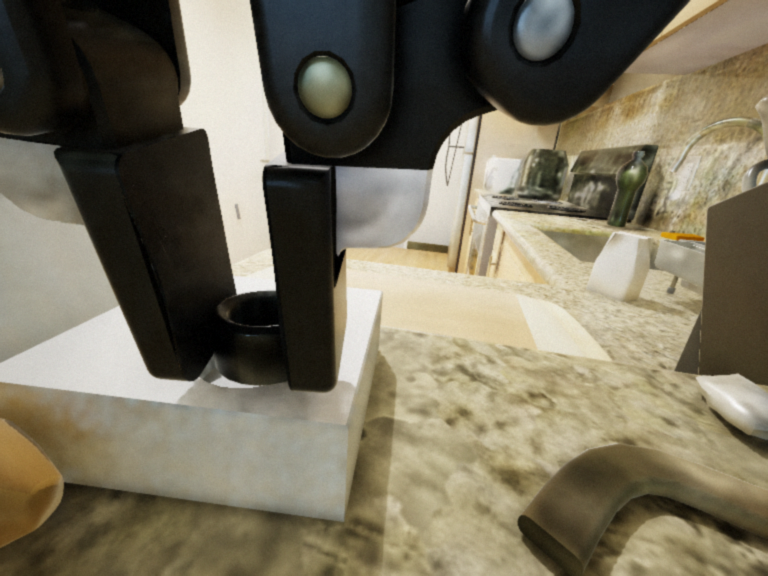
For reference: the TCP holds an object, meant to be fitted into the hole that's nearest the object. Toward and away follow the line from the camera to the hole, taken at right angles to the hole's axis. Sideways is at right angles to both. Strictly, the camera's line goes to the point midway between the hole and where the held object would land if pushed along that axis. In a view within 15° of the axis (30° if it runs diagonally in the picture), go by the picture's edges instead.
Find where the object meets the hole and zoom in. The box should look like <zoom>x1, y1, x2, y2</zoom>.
<zoom>160, 250, 450, 540</zoom>
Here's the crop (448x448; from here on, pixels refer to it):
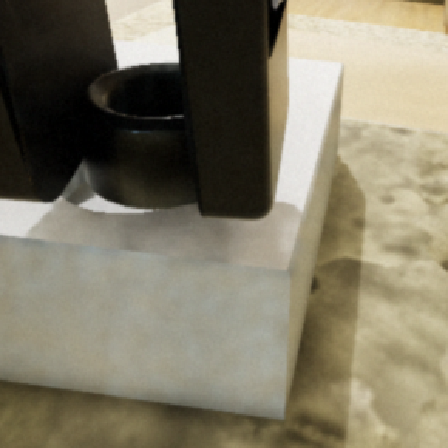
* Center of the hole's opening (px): (145, 161)
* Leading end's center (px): (168, 165)
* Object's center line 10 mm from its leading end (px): (164, 99)
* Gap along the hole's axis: 3 mm
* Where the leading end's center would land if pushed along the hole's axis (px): (169, 186)
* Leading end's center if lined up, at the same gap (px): (143, 142)
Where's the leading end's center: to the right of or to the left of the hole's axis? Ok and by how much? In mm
3 mm right
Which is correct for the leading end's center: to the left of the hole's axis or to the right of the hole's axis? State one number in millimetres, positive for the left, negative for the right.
-3
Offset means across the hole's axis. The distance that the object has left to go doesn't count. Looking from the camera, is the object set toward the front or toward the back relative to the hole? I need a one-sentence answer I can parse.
It is set toward the front.
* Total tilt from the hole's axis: 0°
